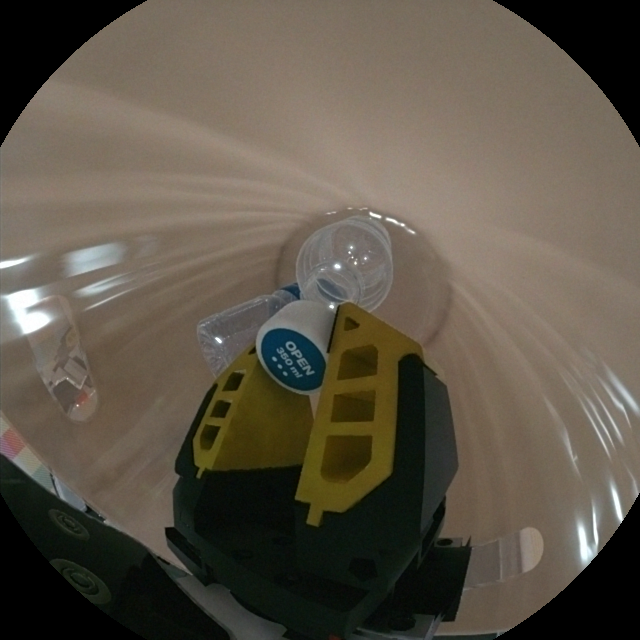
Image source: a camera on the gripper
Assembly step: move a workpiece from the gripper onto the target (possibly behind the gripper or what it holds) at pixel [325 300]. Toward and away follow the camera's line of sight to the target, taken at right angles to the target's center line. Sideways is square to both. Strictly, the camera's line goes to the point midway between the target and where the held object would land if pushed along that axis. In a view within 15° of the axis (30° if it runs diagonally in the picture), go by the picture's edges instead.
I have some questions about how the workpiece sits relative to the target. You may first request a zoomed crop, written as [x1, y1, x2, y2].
[200, 240, 370, 410]
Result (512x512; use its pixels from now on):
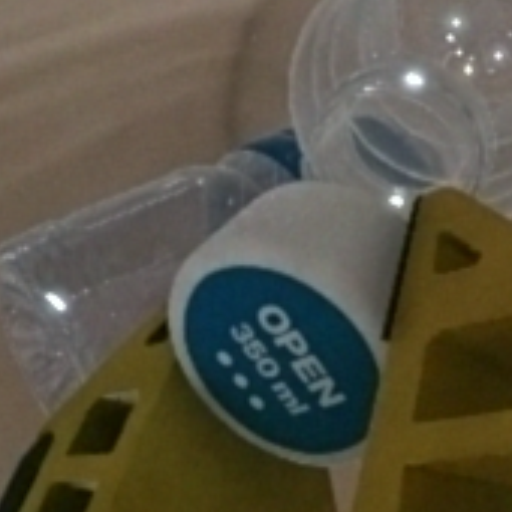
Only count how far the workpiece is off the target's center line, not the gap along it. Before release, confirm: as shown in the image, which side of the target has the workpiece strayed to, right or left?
Right
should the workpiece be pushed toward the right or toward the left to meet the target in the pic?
toward the left
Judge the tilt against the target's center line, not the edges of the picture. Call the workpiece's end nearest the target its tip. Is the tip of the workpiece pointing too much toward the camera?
Yes
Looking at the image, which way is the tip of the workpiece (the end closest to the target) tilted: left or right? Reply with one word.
right
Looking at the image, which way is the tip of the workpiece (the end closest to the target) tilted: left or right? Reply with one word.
right
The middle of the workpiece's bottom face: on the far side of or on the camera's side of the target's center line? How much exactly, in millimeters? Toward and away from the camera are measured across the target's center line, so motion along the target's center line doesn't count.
far side, 1 mm
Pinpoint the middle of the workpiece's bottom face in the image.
[336, 297]
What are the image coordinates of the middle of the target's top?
[378, 183]
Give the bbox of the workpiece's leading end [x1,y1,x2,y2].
[229, 180, 456, 398]
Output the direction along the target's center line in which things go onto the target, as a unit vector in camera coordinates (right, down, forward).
[0.26, -0.44, 0.86]
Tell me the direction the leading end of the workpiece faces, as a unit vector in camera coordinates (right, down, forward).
[0.40, -0.44, 0.80]
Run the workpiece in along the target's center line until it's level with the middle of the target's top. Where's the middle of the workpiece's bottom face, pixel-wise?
[393, 197]
